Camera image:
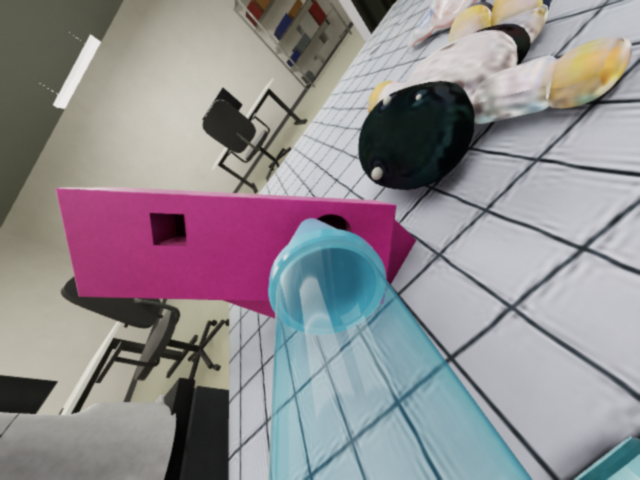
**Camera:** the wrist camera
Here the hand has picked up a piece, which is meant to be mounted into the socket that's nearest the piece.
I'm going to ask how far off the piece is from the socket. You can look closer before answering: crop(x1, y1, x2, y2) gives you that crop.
crop(250, 160, 420, 330)
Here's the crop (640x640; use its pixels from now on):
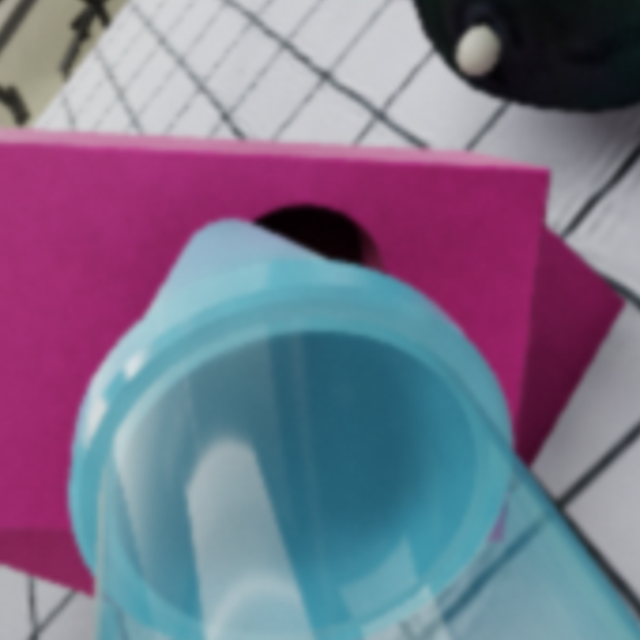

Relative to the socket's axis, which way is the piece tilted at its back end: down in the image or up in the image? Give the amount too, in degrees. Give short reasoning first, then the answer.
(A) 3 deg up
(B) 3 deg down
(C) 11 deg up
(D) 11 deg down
Leading end at (229, 262)
50 mm back along its center line: (311, 531)
If it were straight, that would be at (235, 409)
The difference has a component of 130.3 px down in the image
At about 13.97 px/mm, that's 130.3 / 13.97 = 9.3 mm
Its back end leans asin(9.3 / 50) = 11° that way, so its leading end points up in the image
=> D

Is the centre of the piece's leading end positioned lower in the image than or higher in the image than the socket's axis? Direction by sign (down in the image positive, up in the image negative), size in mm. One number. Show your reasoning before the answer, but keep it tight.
Leading end at (229, 262), socket at (303, 288)
Gap along the axis ≈ 1.8 mm
Pushed straight in, it lands at (229, 259)
Its miss has a component of 29.4 px up in the image
Scale that way ≈ 7.87 px/mm
Offset = 29.4 / 7.87 = 3.7 mm
=> -3.7

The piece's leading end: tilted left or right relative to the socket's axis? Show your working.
Leading end at (229, 262)
50 mm back along its center line: (311, 531)
If it were straight, that would be at (235, 409)
The difference has a component of 77.0 px right
At about 15.09 px/mm, that's 77.0 / 15.09 = 5.1 mm
Its back end leans asin(5.1 / 50) = 6° that way, so its leading end points left
=> Left
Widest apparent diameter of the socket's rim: 168 px
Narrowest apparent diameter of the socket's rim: 162 px
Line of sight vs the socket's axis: 14 deg
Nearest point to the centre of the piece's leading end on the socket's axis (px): (304, 291)
